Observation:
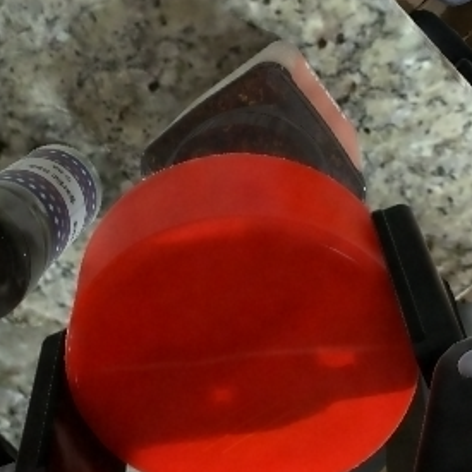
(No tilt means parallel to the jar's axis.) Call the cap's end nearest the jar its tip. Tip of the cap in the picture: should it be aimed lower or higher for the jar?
lower

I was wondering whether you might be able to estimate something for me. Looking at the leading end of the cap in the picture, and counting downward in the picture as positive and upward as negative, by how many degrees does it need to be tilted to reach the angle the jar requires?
+13°

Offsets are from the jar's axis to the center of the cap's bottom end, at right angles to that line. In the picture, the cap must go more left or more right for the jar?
More left

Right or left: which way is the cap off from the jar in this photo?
It's off to the right.

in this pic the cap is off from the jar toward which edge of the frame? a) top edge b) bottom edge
a

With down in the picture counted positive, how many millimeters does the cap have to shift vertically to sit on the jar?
11.4 mm

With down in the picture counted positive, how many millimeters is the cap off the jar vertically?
-11.4 mm

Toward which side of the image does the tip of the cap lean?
Left

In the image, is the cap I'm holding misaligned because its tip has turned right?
No
